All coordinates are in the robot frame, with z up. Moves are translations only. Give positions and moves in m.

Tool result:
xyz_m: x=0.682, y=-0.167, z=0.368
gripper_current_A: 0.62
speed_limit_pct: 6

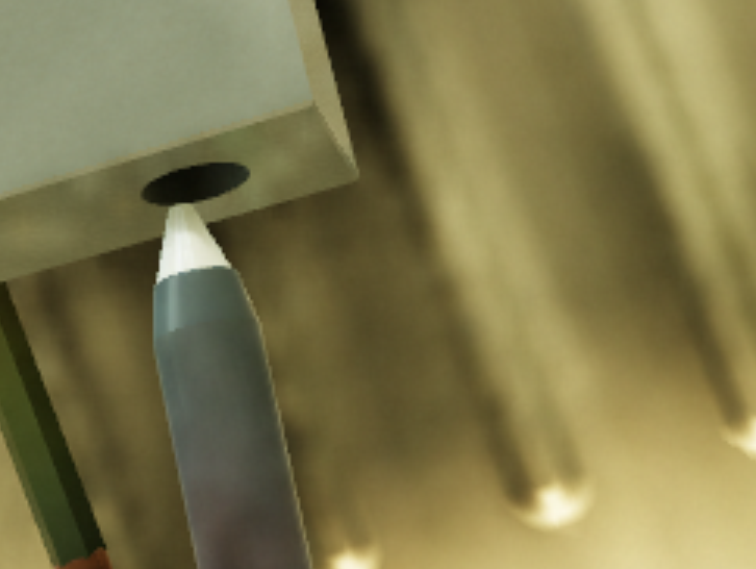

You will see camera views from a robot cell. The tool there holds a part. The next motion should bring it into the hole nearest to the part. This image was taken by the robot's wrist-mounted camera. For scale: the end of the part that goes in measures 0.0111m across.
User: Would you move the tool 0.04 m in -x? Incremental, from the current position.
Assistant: x=-0.040, y=0.000, z=0.000
